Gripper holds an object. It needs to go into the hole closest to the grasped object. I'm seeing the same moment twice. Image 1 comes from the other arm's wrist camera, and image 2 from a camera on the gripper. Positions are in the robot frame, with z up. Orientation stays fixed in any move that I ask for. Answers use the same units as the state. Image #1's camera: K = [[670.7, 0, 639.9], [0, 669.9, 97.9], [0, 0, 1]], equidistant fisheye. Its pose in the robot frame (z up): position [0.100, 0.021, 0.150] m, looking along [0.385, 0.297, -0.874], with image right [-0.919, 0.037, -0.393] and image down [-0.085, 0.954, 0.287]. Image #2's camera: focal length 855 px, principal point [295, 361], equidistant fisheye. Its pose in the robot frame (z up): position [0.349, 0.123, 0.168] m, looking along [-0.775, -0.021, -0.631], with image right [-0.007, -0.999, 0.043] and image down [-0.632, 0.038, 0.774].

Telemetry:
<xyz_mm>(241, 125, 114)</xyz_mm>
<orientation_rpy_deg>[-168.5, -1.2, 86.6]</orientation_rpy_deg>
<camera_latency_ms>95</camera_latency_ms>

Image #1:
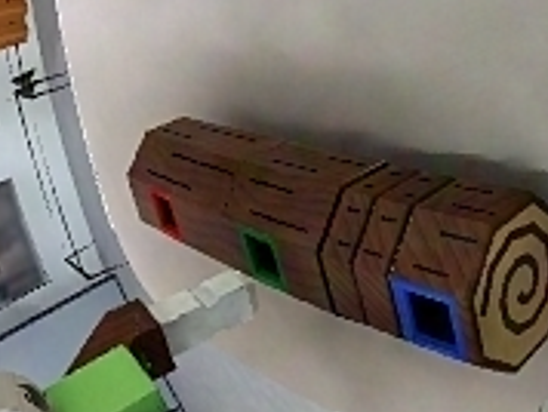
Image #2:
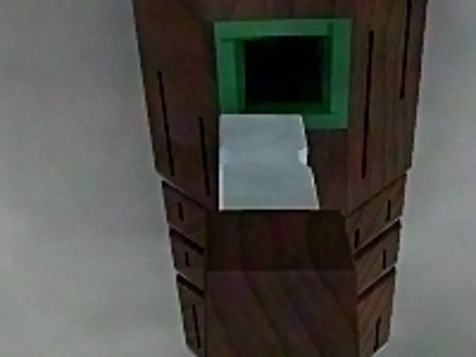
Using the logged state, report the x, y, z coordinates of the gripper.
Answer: (241, 125, 114)

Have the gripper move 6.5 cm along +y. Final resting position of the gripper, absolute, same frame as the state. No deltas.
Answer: (241, 190, 114)

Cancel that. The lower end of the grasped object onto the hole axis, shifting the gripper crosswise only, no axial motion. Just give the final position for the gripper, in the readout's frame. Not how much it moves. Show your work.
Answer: Now at (241, 125, 114)
Move by (5, -4, 0)
x: 241 + 5 = 246
y: 125 - 4 = 121
z: 114 + 0 = 114
Answer: (246, 121, 114)
